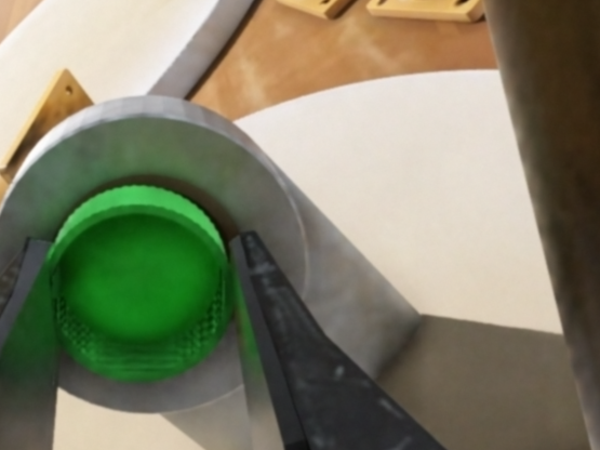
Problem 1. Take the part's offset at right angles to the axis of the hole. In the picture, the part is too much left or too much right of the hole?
Too much left
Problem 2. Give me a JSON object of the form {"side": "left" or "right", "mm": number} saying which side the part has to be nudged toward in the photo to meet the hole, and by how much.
{"side": "right", "mm": 2}
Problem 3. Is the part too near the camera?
Yes
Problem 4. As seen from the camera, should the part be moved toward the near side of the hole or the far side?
far
